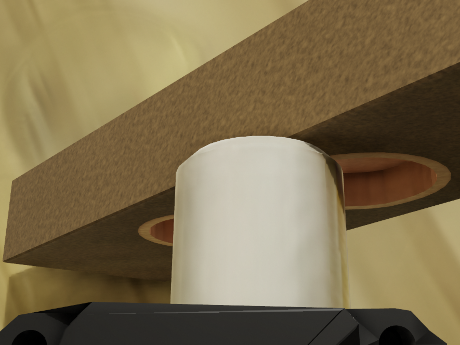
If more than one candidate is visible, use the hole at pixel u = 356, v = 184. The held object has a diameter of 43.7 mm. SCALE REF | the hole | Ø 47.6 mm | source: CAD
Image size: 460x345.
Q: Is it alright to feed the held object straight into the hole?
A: Not yet. Move the held object 27 mm to the right and 29 mm away from the viewer. Then push it straight in.

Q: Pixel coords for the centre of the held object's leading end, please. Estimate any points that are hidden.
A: (259, 161)

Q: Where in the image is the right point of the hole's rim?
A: (437, 181)

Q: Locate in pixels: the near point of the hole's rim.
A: (359, 157)

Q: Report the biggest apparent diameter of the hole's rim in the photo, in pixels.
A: 160

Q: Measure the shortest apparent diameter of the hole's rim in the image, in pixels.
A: 48

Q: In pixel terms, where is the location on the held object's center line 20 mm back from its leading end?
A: (260, 235)

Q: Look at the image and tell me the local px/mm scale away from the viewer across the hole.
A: 1.0

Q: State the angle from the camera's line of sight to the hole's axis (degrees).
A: 73

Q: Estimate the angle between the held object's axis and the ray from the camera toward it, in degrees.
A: 69

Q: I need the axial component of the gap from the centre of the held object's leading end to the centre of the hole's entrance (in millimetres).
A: 1

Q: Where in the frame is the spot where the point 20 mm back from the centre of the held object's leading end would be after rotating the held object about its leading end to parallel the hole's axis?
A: (261, 235)

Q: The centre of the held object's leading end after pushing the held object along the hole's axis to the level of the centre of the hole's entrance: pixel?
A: (259, 156)
